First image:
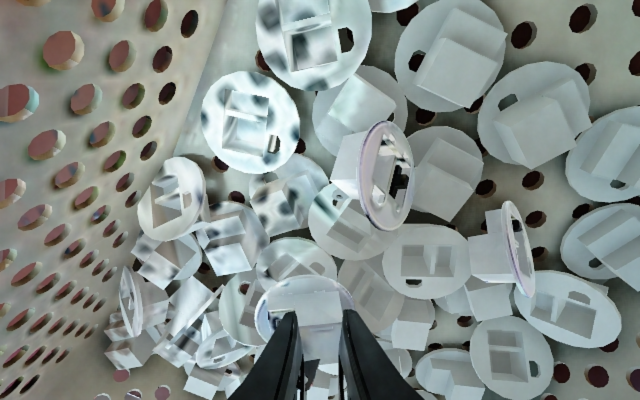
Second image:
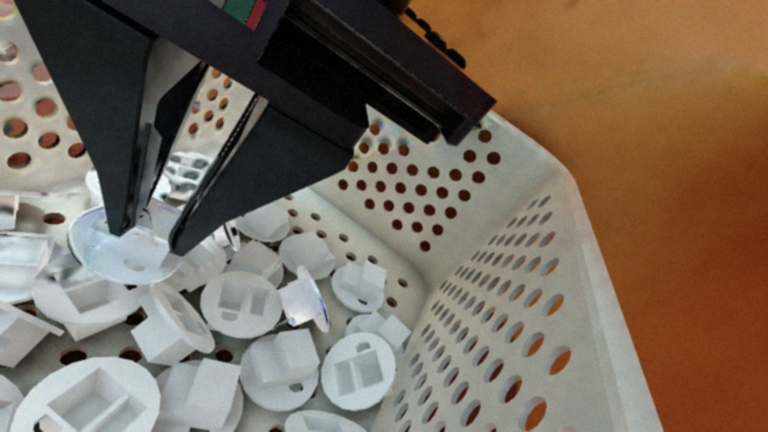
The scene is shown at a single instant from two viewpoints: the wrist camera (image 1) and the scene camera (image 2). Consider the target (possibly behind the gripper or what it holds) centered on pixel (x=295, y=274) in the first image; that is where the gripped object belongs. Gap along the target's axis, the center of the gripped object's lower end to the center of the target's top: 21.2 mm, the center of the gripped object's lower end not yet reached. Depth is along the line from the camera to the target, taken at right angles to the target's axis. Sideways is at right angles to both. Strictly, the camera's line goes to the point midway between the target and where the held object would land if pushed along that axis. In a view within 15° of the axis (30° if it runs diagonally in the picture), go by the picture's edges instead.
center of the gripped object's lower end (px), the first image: (305, 312)
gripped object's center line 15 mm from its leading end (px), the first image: (308, 349)
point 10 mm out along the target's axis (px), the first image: (291, 290)
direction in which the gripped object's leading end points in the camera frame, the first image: [-0.10, -0.39, 0.91]
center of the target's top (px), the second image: (96, 283)
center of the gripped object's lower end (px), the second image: (128, 246)
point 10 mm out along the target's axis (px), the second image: (99, 264)
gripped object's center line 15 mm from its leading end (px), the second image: (145, 217)
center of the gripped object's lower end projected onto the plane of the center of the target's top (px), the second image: (120, 286)
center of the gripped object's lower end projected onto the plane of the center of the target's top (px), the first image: (313, 272)
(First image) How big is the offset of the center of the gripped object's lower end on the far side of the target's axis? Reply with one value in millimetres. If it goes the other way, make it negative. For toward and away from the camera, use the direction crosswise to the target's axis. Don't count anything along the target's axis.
-2.7
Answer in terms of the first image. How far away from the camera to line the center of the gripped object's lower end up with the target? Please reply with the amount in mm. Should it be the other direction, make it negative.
2.7
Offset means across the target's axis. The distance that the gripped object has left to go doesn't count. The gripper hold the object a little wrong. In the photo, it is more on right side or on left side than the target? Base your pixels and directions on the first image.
Right side
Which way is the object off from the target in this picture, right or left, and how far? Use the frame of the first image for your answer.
Right, 6.8 mm
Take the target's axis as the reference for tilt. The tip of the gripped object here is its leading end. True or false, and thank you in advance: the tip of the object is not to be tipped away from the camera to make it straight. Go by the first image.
True
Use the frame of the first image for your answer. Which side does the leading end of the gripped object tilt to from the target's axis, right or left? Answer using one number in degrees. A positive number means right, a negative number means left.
-11
